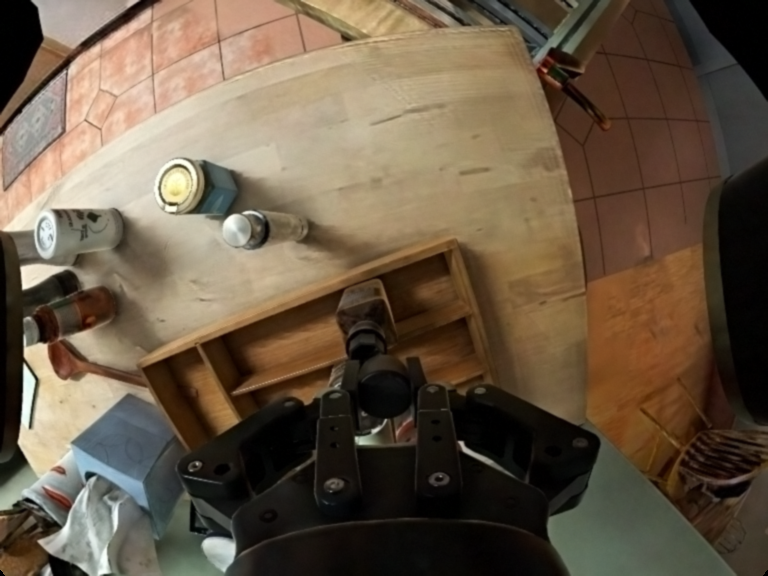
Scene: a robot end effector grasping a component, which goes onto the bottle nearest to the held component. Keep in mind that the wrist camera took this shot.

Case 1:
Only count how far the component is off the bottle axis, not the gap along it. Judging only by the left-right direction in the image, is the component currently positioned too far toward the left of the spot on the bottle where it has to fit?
No

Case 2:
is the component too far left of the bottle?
no

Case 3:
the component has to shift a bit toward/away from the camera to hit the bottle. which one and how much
toward, 3.4 mm
